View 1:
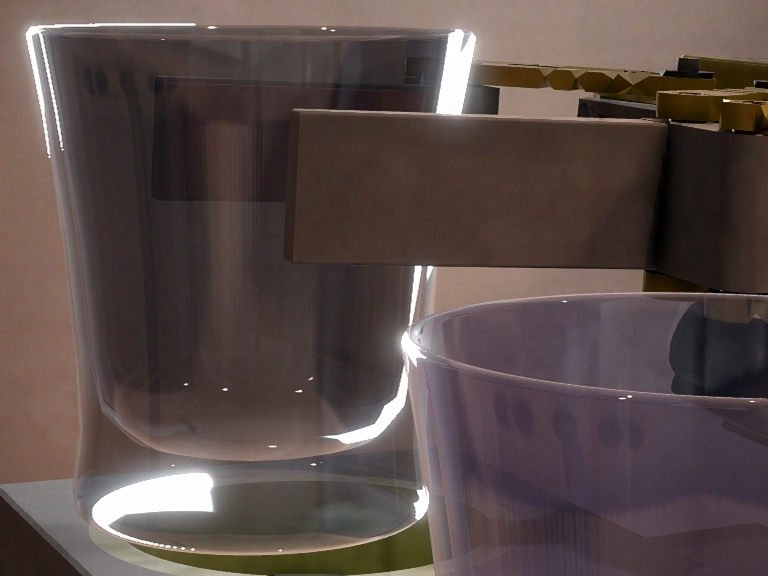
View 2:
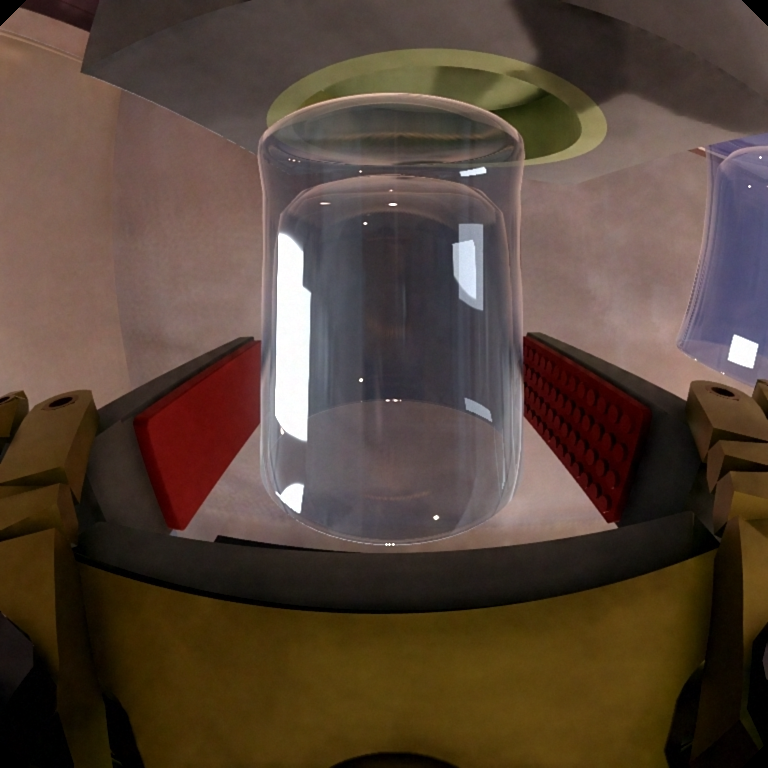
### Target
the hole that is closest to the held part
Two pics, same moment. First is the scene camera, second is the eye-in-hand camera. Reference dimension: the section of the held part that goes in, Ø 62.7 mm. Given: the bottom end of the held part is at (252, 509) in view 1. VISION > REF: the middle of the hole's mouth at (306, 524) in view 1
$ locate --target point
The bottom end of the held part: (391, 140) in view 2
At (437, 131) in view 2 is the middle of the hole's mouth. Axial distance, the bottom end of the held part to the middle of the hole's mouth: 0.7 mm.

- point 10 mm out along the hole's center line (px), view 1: (307, 467)
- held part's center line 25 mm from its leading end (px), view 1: (253, 369)
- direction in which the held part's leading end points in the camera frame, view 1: [-0.01, 0.99, 0.15]
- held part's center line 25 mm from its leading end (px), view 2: (391, 237)
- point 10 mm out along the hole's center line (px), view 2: (437, 170)
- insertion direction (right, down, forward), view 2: [0.00, -0.94, -0.35]
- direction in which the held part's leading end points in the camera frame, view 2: [0.00, -0.93, -0.36]
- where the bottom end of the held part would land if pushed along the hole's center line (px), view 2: (391, 137)
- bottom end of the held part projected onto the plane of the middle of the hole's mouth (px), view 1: (252, 513)
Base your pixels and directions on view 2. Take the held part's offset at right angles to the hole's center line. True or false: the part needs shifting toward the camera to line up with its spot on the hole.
True
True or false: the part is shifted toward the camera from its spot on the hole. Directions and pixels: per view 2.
False
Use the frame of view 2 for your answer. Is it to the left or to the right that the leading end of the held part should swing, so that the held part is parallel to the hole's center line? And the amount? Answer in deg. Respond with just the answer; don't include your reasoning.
0°
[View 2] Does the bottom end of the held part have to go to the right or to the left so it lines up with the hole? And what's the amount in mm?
right, 11 mm
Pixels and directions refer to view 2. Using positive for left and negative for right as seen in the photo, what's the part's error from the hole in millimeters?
+11 mm
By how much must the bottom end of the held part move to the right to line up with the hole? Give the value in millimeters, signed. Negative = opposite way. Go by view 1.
9
